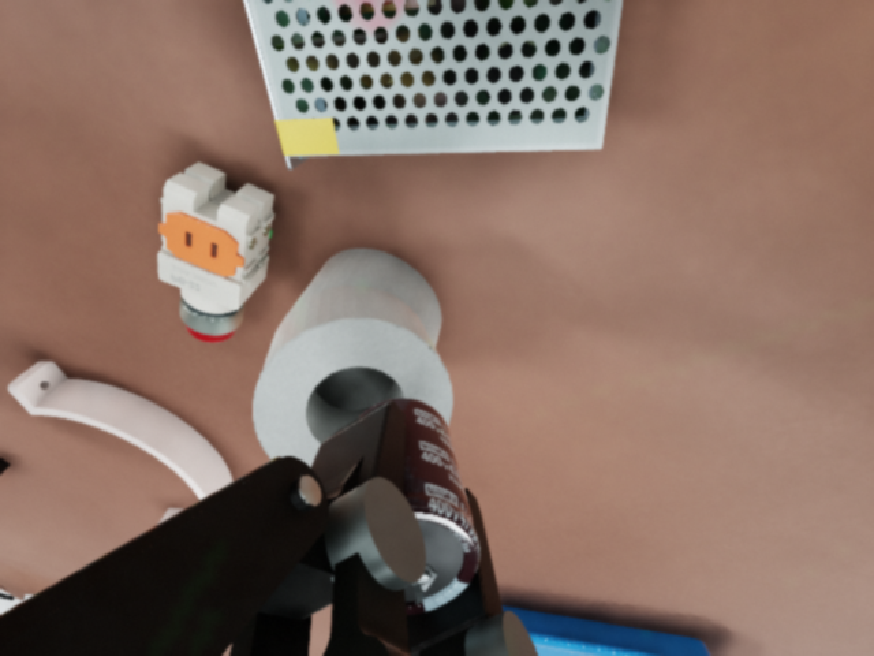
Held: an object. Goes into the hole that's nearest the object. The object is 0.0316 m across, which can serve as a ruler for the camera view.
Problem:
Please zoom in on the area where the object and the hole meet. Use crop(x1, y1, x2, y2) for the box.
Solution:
crop(270, 250, 540, 520)
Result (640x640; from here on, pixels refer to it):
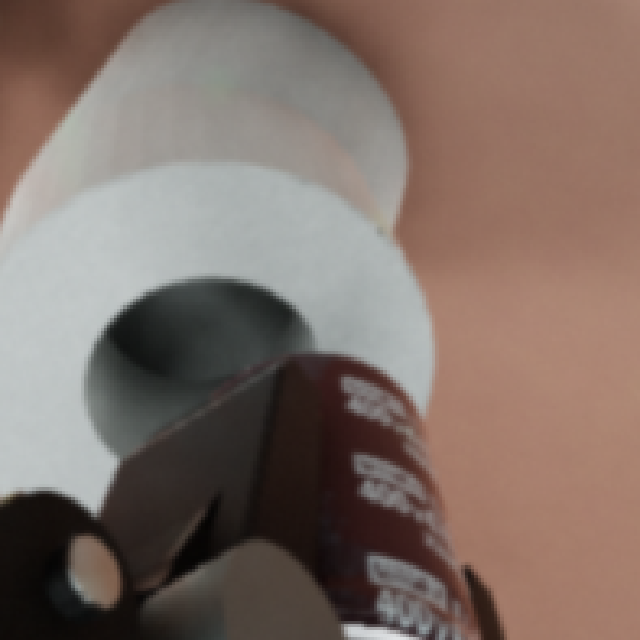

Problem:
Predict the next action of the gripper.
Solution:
Swing the object's rear end 5° right, pivoting on its leading end. Shift the object 1.21 cm left and 0.30 cm closer to the camera. Then push it straight in.
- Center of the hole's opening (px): (207, 385)
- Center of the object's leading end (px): (307, 454)
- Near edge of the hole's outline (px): (189, 279)
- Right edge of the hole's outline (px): (323, 364)
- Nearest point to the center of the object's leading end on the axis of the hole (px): (212, 452)
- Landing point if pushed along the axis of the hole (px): (292, 388)
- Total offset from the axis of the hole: 1.24 cm
